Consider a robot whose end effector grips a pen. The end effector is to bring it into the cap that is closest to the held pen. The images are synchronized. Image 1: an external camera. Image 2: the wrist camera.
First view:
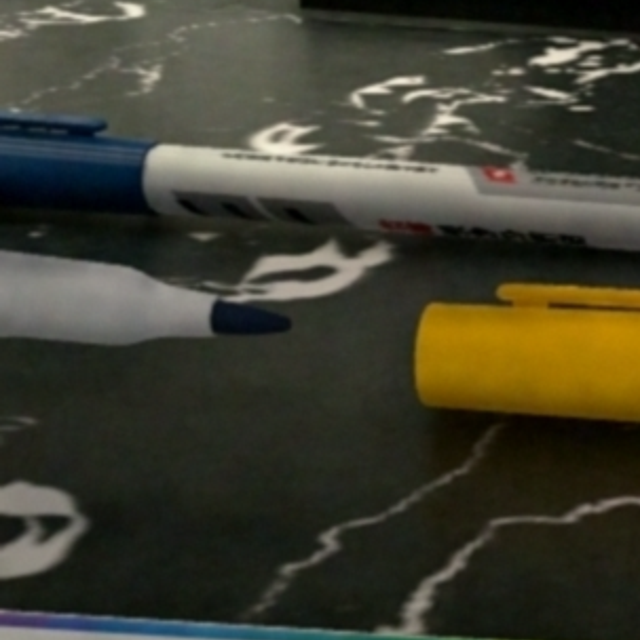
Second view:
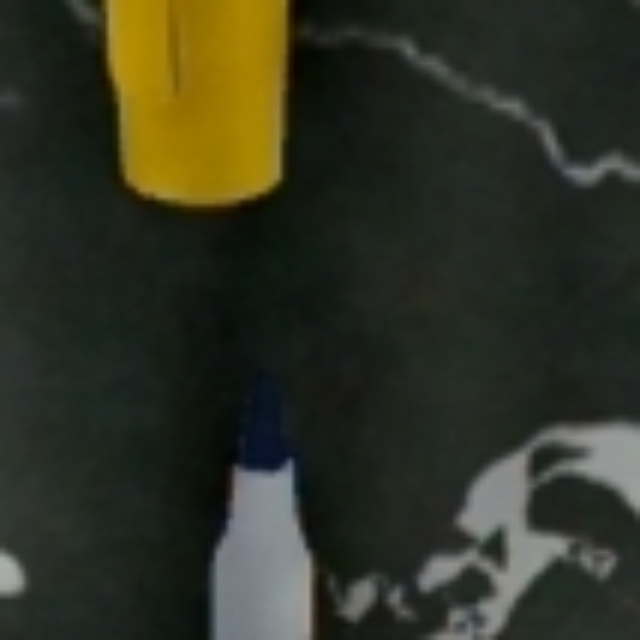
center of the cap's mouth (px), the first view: (429, 354)
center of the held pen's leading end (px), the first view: (292, 325)
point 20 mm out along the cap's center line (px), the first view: (237, 343)
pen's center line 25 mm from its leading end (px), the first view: (39, 297)
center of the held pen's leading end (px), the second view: (265, 368)
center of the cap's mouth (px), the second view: (202, 172)
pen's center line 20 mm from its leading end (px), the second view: (262, 599)
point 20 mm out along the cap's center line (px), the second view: (208, 430)
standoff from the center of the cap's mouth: 12 mm
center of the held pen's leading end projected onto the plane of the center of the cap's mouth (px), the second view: (267, 199)
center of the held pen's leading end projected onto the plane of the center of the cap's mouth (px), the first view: (415, 332)
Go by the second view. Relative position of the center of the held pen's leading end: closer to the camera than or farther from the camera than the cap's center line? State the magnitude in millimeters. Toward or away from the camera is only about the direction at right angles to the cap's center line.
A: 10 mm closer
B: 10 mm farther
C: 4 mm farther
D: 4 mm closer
D
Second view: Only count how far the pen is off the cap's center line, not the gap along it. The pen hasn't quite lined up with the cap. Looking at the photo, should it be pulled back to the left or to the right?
It should be pulled back to the left.
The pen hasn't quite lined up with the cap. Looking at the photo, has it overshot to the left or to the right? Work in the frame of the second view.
It has overshot to the right.
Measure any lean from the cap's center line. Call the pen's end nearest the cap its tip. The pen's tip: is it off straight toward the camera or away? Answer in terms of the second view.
Away, by 3°.
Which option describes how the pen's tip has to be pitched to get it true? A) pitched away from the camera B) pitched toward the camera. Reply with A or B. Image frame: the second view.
B
